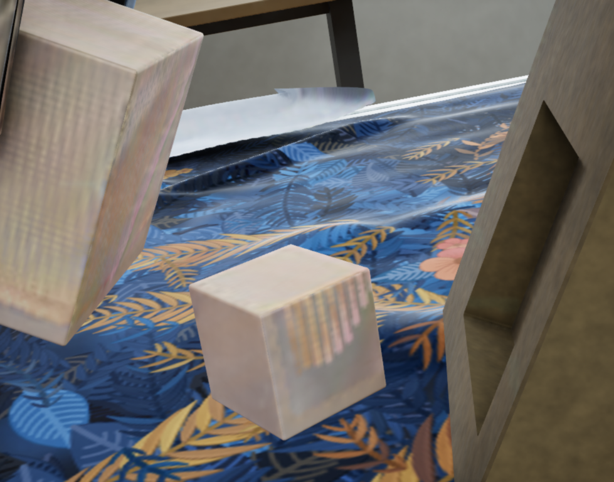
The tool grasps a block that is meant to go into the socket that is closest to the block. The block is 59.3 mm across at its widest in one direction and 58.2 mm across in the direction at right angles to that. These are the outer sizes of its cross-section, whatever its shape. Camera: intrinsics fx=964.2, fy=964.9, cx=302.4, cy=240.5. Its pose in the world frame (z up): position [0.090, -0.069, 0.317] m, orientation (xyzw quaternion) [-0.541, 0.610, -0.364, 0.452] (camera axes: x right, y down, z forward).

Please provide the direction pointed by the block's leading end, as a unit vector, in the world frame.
[-0.11, -0.88, -0.45]
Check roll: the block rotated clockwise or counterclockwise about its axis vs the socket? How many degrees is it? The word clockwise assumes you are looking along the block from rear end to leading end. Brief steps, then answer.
Across its leading end, its midline runs from (109, 293) to (176, 49)
Matched to the socket, that would run from (110, 292) to (175, 50)
So it's rolled about 1° counterclockwise
Answer: counterclockwise, 1°
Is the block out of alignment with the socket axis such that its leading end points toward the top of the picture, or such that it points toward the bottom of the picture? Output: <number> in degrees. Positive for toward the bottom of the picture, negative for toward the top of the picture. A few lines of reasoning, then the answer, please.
Leading end at (140, 177)
30 mm back along its center line: (10, 132)
If it were straight, that would be at (9, 138)
The difference has a component of 5.8 px toward the top of the picture
At about 4.59 px/mm, that's 5.8 / 4.59 = 1.3 mm
Its rear end leans asin(1.3 / 30) = 2° that way, so its leading end points toward the bottom of the picture
Answer: +2
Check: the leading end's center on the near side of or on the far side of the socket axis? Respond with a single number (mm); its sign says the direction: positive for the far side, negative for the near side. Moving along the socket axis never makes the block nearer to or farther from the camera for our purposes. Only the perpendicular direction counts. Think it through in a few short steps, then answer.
Leading end at (140, 177), socket at (513, 254)
Gap along the axis ≈ 84.2 mm
Pushed straight in, it lands at (511, 287)
Its miss has a component of 7.6 px to the near side
Scale that way ≈ 0.95 px/mm
Offset = 7.6 / 0.95 = 8.0 mm
Answer: -8.0
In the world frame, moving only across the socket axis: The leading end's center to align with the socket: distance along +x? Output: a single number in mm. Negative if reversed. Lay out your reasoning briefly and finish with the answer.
Move toward the bottom of the picture ≈ -7.1 mm, along [-0.28, 0.43, -0.86]
Move to the far side ≈ 8.0 mm, along [0.95, 0.03, -0.30]
x: -7.1 × -0.28 + 8.0 × 0.95 = 9.6 mm
Answer: +9.6
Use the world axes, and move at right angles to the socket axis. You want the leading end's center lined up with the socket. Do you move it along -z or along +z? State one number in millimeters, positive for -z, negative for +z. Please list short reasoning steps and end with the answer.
Move toward the bottom of the picture ≈ -7.1 mm, along [-0.28, 0.43, -0.86]
Move to the far side ≈ 8.0 mm, along [0.95, 0.03, -0.30]
z: -7.1 × -0.86 + 8.0 × -0.3 = 3.7 mm
Answer: -3.7
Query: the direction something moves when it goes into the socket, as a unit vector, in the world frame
[-0.11, -0.90, -0.41]
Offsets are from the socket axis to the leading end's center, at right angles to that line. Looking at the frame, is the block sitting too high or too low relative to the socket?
Too low
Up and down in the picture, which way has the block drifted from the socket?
Down
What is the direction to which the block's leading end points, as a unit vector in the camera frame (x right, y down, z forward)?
[0.95, 0.33, 0.00]
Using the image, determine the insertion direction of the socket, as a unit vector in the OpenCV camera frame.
[0.96, 0.29, -0.01]
